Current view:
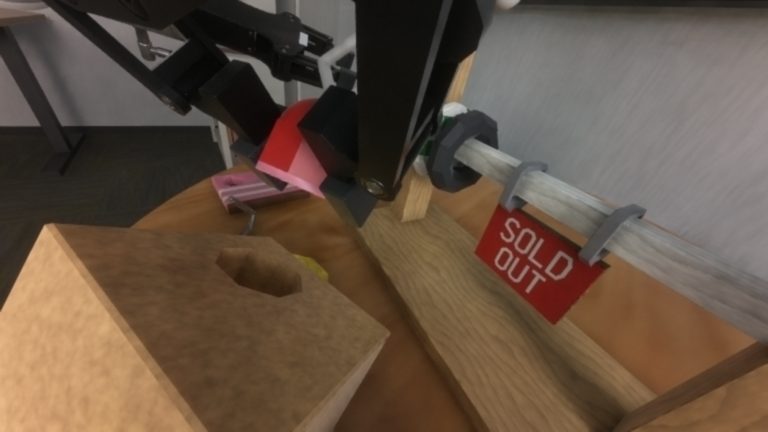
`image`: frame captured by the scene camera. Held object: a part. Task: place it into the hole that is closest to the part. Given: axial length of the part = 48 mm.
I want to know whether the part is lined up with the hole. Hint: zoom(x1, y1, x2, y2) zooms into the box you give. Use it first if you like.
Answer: zoom(210, 20, 560, 370)
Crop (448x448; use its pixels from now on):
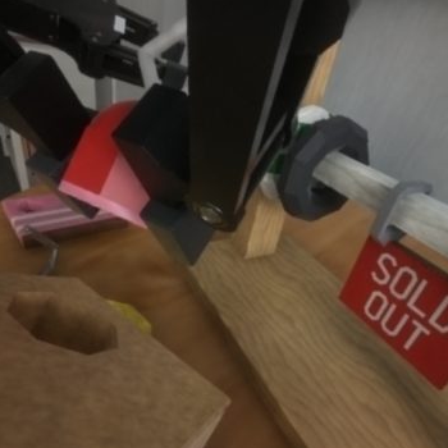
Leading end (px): (113, 214)
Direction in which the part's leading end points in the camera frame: [-0.41, 0.91, -0.02]
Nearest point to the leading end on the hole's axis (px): (124, 219)
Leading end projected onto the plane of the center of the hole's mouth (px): (55, 317)
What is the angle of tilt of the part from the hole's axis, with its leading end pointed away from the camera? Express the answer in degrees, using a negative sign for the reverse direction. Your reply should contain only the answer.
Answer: -6
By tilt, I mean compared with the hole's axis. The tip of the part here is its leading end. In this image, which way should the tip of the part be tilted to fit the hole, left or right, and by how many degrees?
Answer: Left, 5 degrees
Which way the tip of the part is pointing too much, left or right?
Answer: It points too much to the right.
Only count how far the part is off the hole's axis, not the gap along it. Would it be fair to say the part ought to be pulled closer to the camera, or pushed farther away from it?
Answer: pushed
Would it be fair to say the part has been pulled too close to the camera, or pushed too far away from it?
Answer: pulled
